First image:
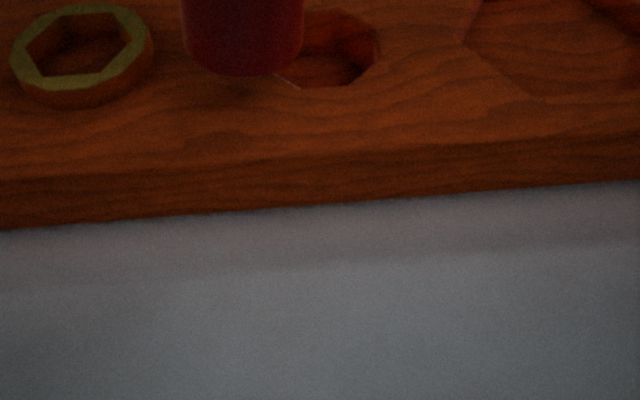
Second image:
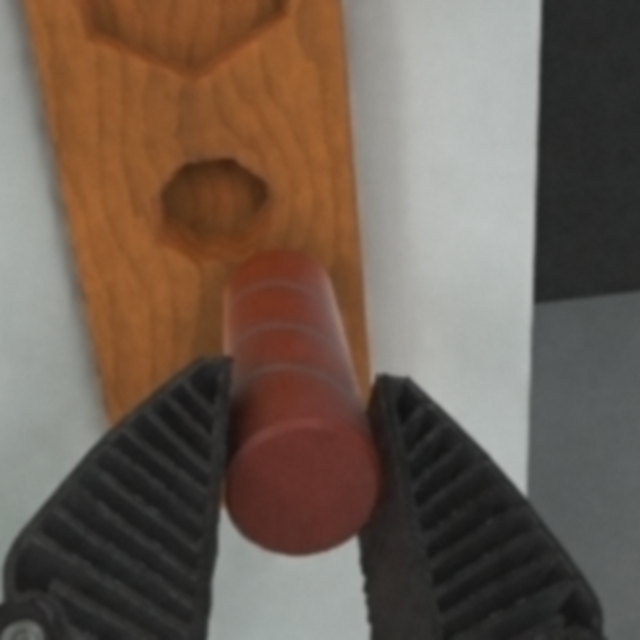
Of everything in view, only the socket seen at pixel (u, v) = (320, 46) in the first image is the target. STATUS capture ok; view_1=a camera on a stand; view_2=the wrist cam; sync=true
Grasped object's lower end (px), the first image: (243, 41)
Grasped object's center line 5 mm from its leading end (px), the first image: (243, 21)
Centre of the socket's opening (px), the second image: (214, 212)
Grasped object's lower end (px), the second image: (278, 296)
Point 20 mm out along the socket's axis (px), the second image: (216, 257)
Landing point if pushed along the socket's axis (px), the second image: (273, 267)
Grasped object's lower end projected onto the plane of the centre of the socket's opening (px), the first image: (251, 87)

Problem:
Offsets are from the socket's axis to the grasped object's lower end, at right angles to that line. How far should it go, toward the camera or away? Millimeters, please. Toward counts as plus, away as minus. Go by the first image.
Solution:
-11 mm

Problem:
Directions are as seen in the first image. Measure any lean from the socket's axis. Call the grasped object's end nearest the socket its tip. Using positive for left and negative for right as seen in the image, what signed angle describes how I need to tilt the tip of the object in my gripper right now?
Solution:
-6.2°

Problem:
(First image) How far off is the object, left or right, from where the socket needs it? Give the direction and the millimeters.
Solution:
17 mm left

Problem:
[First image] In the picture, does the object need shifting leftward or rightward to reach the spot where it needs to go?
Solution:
It needs shifting rightward.
